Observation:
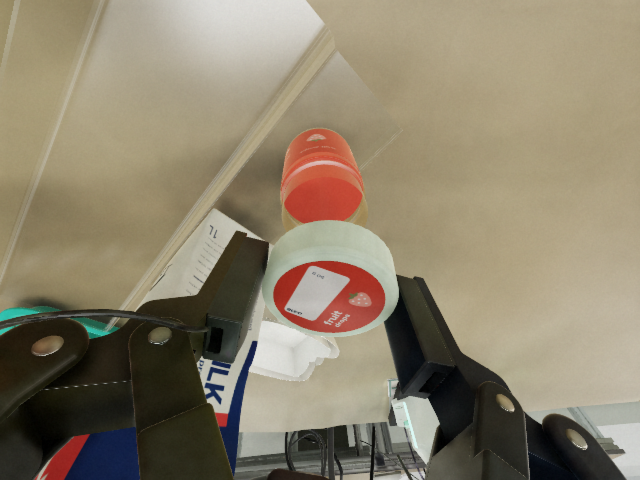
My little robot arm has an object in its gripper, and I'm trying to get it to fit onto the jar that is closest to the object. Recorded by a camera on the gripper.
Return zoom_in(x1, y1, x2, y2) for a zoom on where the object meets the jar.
zoom_in(220, 140, 410, 330)
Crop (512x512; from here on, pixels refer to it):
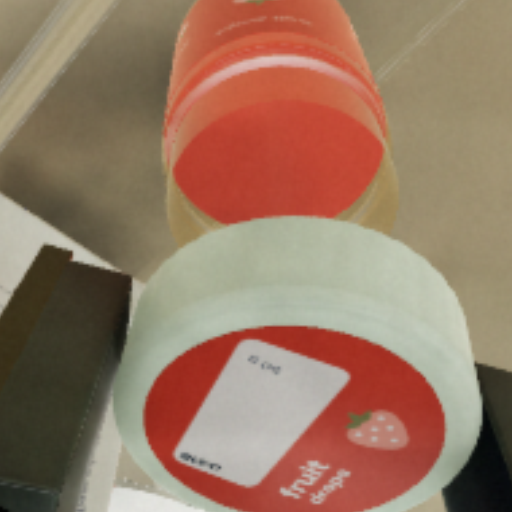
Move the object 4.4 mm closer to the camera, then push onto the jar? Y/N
No. Tilt the object's rear end 7° right, pivoting on its leading end. Then make that move, and slide it straight on.
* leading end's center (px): (297, 350)
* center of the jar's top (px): (283, 209)
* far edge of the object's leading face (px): (310, 452)
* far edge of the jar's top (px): (294, 297)
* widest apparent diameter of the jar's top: 234 px
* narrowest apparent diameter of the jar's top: 196 px
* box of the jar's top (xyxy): [166, 102, 399, 298]
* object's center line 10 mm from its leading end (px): (295, 395)
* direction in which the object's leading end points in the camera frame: [0.06, -0.63, 0.78]
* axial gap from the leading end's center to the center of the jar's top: 35.9 mm
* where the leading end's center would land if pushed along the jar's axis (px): (282, 227)
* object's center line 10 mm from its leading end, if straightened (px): (303, 395)
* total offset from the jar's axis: 4.4 mm
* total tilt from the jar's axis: 7°
